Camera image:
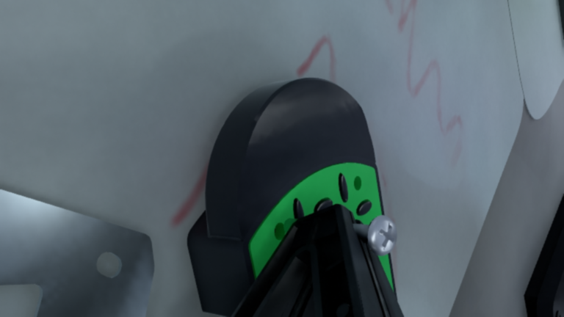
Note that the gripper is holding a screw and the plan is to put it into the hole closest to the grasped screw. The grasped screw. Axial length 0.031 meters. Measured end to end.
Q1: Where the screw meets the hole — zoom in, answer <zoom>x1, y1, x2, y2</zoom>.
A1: <zoom>270, 147, 440, 317</zoom>
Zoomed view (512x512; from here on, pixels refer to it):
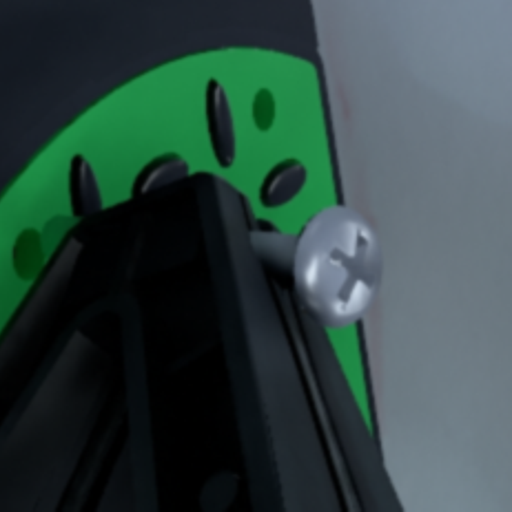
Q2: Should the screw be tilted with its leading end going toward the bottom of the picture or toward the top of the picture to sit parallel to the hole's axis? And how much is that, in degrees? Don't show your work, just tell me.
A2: Down, 1°
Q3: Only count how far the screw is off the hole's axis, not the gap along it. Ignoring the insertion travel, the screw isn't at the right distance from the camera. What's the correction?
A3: Move it farther from the camera.
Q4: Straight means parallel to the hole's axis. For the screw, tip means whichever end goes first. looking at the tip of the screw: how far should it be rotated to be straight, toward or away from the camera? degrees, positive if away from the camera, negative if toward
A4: -15°
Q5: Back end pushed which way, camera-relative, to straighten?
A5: Away from the camera.
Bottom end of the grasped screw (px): [59, 238]
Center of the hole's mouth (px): [29, 254]
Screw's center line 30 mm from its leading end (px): [343, 267]
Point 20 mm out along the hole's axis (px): [242, 272]
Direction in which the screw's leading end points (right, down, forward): [-0.60, 0.04, 0.80]
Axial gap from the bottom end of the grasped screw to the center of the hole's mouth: 4 mm
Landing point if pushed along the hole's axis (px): [24, 236]
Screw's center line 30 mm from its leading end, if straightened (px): [409, 264]
